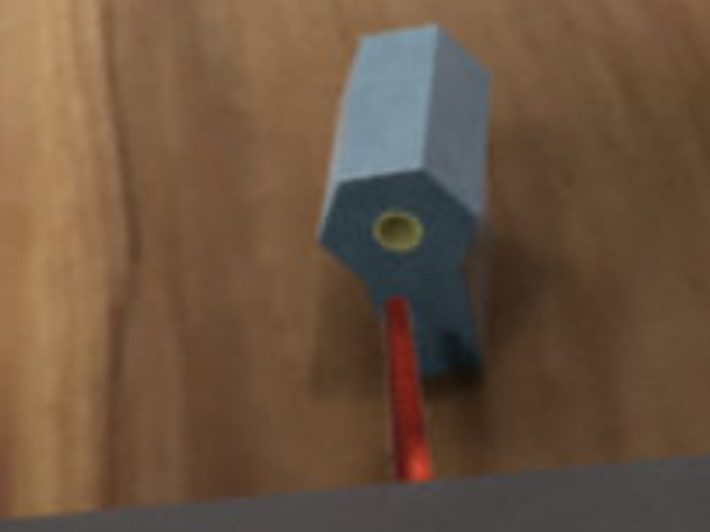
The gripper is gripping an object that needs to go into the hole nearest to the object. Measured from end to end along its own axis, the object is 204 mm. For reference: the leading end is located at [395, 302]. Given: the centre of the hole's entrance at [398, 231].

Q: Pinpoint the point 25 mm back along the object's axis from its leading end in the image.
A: [406, 443]
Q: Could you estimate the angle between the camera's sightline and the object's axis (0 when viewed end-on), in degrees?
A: 41.5°
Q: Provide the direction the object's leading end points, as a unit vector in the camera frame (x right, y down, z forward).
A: [-0.08, -0.61, 0.79]
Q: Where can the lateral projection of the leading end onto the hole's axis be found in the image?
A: [392, 280]
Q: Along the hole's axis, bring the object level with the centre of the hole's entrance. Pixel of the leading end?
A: [401, 253]
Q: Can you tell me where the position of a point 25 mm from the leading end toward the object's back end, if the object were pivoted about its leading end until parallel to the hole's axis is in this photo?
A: [379, 439]
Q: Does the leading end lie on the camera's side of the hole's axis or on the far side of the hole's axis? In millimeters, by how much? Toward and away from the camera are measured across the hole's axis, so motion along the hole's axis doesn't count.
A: Far side, 4 mm
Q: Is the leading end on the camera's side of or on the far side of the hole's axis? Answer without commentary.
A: Far side
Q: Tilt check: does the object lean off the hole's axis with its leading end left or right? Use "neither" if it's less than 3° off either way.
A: Left
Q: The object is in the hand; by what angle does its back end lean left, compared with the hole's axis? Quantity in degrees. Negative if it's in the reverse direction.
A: -7.6
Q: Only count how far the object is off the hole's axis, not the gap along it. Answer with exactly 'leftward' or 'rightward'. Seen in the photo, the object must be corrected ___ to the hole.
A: leftward
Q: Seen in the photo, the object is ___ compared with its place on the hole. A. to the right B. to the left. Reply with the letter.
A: A
